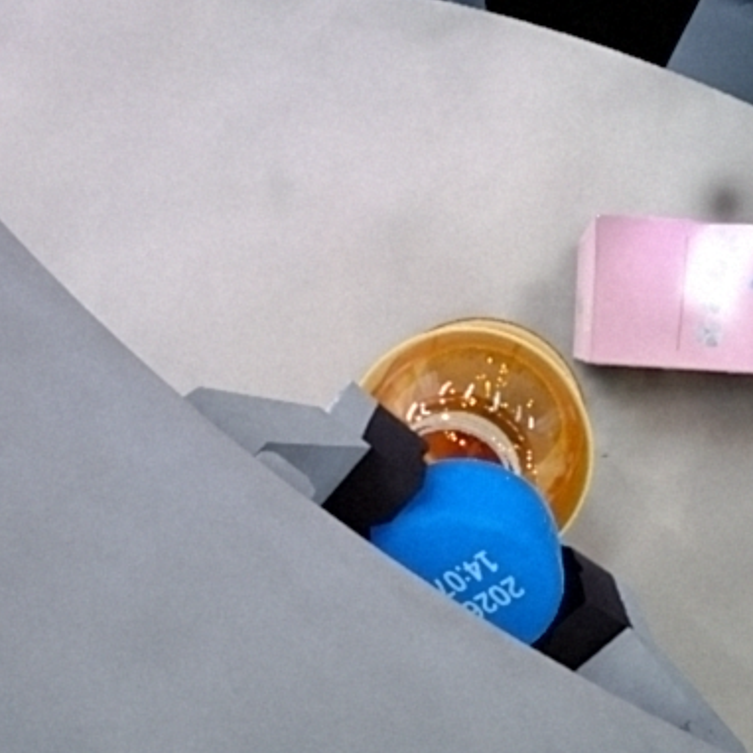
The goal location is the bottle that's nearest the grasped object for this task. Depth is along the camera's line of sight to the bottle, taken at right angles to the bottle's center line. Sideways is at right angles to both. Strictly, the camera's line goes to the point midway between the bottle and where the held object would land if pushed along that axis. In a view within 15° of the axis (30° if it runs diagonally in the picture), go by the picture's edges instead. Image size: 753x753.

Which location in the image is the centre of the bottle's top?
(447, 489)

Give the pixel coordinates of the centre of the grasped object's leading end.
(461, 540)

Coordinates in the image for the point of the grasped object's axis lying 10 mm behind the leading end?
(459, 581)

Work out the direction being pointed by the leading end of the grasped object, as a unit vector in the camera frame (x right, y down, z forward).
[0.04, -0.24, 0.97]

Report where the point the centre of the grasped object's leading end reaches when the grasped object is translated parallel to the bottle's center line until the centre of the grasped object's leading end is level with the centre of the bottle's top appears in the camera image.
(471, 509)

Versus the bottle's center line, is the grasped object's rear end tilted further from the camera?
Yes

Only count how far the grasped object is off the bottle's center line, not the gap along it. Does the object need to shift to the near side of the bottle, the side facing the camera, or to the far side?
near

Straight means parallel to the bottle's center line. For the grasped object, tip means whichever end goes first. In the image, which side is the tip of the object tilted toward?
Left

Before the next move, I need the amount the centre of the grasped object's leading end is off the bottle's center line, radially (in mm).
5.4
